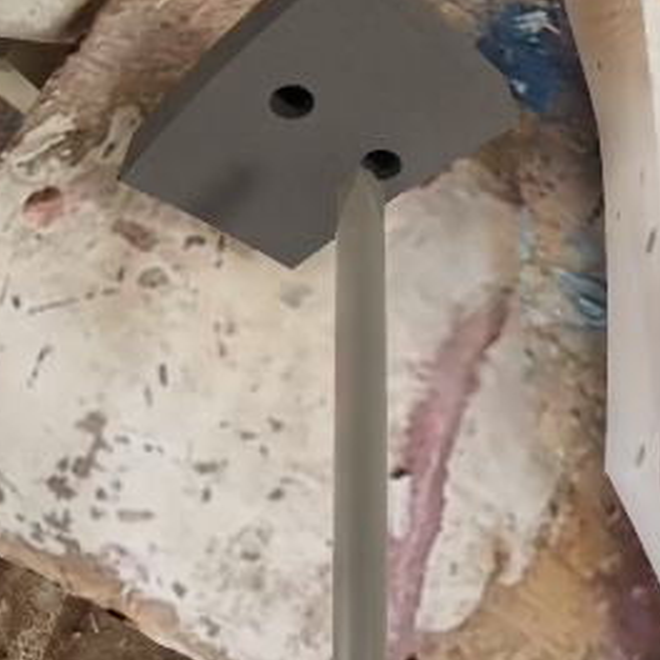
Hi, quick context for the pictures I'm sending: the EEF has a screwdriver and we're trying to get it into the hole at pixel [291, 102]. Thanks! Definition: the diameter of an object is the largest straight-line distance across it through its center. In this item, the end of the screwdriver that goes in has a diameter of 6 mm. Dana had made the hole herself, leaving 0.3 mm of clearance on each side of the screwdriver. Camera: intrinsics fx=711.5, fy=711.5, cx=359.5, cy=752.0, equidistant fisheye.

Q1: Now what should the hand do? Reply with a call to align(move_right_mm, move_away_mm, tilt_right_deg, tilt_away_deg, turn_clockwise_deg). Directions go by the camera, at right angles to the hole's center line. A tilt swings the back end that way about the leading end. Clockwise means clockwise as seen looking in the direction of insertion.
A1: align(-9.7, 1.5, 0, -15, 0)

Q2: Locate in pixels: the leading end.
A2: (360,170)

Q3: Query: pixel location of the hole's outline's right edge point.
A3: (314,102)

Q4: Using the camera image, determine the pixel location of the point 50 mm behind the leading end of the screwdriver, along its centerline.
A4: (359,537)

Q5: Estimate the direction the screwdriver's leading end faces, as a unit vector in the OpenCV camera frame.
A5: [0.00, -0.99, -0.14]

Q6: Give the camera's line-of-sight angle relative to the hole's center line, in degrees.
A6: 31°

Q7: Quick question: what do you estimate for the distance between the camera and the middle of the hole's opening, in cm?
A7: 11.8 cm

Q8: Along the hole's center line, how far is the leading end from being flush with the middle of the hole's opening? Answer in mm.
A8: 20.4 mm

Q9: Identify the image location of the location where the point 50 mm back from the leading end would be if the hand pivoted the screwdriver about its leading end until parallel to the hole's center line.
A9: (365,499)

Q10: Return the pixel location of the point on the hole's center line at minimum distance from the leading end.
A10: (283,177)

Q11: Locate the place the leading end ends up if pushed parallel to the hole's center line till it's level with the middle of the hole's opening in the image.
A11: (359,96)
